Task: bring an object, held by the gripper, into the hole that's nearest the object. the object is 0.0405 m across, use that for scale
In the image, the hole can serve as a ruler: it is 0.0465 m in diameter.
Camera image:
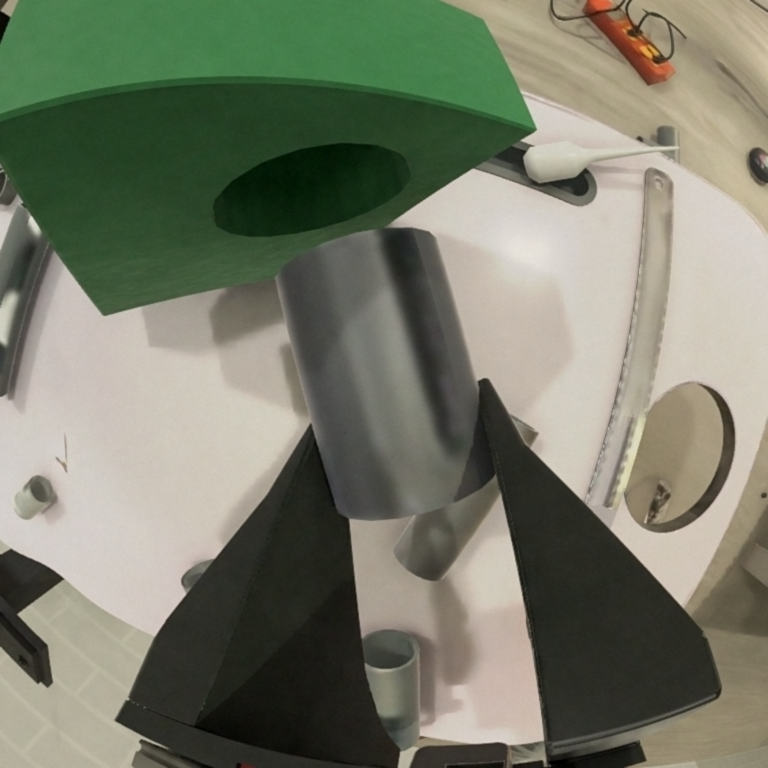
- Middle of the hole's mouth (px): x=312, y=197
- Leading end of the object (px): x=356, y=263
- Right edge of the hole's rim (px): x=411, y=176
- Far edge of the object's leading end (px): x=359, y=283
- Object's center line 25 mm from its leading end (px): x=382, y=360
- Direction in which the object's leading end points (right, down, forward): [-0.26, -0.97, -0.02]
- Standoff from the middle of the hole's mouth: 16 mm
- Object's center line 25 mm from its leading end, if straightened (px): x=381, y=360
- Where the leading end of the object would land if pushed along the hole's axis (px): x=342, y=206

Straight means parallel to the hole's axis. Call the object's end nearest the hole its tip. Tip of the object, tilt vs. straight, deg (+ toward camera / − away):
-5°

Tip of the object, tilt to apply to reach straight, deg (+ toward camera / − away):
5°

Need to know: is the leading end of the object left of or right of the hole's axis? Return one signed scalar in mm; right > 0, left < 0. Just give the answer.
6

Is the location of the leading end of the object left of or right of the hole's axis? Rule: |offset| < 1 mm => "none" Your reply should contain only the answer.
Right

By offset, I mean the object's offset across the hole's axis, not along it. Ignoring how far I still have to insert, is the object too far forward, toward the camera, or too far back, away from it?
It's too far back.

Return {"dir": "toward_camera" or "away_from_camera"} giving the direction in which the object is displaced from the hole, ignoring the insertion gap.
{"dir": "away_from_camera"}

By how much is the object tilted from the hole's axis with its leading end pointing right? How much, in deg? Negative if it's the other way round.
-1
